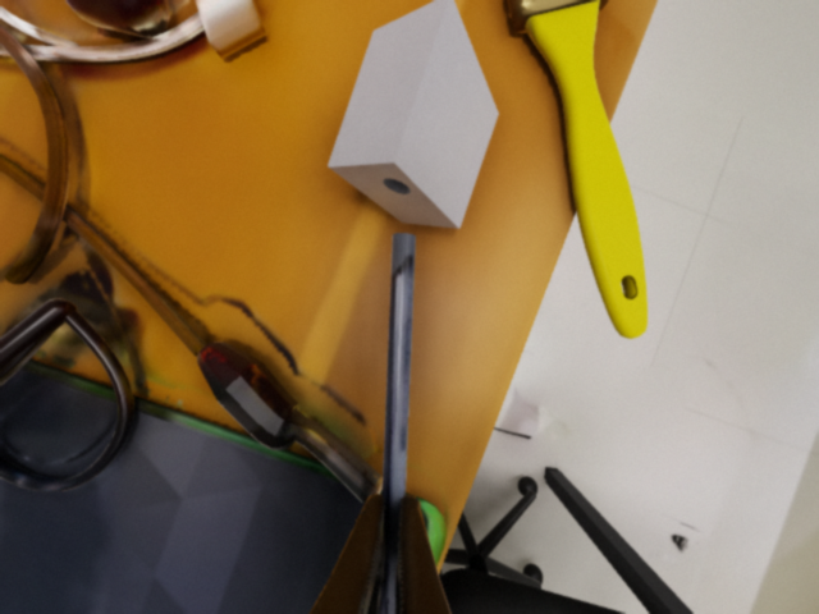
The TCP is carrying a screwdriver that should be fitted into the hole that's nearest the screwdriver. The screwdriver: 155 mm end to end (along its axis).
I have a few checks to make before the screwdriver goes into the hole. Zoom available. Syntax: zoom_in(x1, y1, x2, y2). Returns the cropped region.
zoom_in(310, 150, 530, 370)
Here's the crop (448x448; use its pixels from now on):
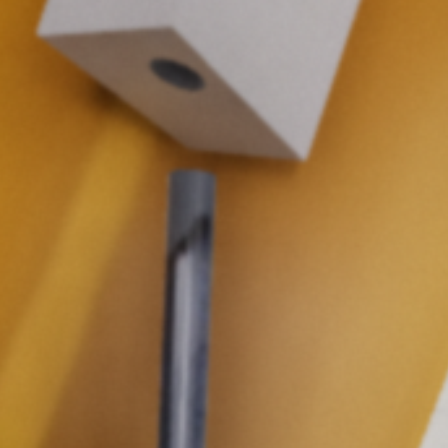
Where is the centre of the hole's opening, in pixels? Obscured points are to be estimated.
(177, 75)
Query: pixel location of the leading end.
(192, 175)
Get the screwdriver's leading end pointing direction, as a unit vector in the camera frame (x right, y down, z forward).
[0.04, -1.00, -0.02]
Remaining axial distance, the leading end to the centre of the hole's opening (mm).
13.1 mm
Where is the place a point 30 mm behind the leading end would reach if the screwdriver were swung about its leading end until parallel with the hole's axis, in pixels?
(126, 370)
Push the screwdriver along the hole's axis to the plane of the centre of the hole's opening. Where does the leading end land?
(220, 90)
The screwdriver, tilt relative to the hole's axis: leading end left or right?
Left
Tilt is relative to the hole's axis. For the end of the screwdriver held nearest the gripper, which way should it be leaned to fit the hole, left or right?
left
